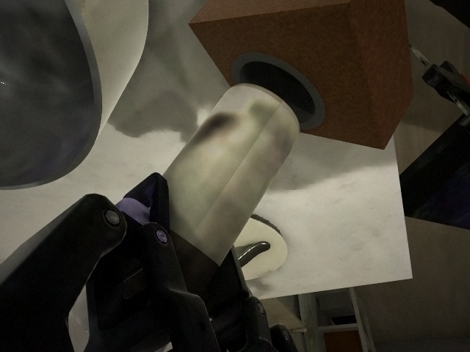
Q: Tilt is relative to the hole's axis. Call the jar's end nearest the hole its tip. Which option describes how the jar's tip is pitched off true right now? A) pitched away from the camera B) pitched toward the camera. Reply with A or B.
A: A

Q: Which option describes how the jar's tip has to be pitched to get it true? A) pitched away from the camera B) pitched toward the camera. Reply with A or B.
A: B

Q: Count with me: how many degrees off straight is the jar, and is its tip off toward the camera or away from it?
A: 6 degrees, away from the camera.
